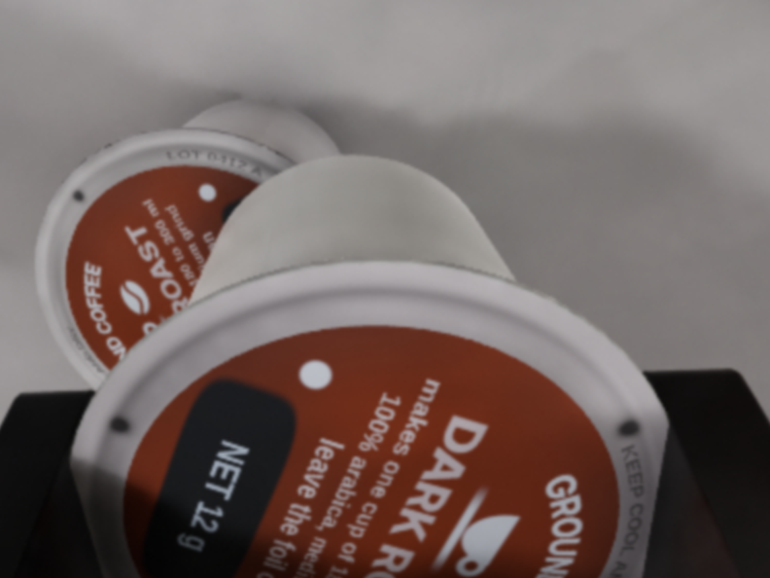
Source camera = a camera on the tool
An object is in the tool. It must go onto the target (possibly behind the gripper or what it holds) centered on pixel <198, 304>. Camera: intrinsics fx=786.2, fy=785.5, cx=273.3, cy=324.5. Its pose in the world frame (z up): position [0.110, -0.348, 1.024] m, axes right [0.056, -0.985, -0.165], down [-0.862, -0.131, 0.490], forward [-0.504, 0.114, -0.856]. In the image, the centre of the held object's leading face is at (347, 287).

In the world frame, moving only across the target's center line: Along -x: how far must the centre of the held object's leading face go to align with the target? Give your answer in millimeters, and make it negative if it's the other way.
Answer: +7.3
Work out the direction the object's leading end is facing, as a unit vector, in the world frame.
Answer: [0.00, 0.12, -0.99]
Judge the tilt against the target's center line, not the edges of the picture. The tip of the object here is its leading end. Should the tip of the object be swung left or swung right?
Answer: It should be swung right.
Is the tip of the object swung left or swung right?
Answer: It's swung left.
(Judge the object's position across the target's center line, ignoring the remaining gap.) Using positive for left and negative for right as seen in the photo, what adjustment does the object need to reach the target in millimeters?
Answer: +18.6 mm
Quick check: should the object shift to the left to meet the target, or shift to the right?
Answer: It should shift to the left.
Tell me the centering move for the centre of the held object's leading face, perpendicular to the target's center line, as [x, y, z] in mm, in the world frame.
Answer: [-7.3, 21.1, 0.0]
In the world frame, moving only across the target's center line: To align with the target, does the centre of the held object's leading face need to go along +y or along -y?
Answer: +y
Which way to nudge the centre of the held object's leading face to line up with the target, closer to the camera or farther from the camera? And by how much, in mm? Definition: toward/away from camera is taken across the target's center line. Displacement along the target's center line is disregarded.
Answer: Farther, 12.4 mm
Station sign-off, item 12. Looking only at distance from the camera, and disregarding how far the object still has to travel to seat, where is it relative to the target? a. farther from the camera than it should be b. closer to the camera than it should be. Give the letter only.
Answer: b
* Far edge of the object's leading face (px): (302, 395)
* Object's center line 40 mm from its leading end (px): (362, 495)
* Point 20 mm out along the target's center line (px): (158, 380)
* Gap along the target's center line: 3.1 mm
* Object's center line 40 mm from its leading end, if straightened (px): (310, 488)
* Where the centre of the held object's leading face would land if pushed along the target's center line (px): (349, 277)
